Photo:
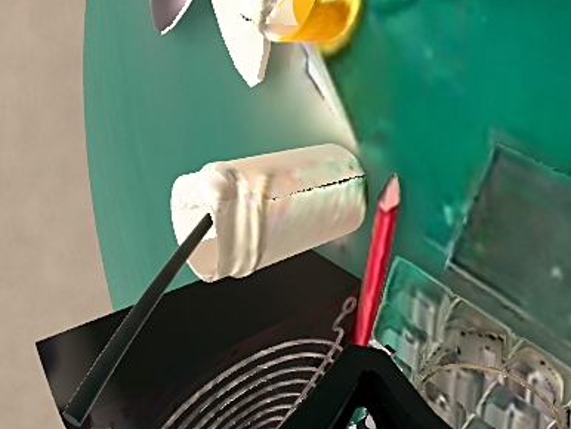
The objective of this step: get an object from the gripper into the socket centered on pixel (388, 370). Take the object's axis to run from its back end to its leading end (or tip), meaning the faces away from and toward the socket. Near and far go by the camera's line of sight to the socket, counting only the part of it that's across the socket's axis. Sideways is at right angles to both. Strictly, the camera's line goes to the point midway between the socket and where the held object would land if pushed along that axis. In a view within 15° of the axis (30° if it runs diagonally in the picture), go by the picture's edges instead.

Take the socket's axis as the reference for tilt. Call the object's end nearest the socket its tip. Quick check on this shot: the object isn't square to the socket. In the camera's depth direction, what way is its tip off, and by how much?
Away from the camera, 7°
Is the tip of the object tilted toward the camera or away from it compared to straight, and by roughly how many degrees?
Away from the camera, 7°
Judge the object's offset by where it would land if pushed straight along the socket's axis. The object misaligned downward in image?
No
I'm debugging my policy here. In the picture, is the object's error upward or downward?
Upward
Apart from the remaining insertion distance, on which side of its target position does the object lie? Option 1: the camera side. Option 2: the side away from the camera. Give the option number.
1
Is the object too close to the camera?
Yes.
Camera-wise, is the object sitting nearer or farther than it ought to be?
nearer
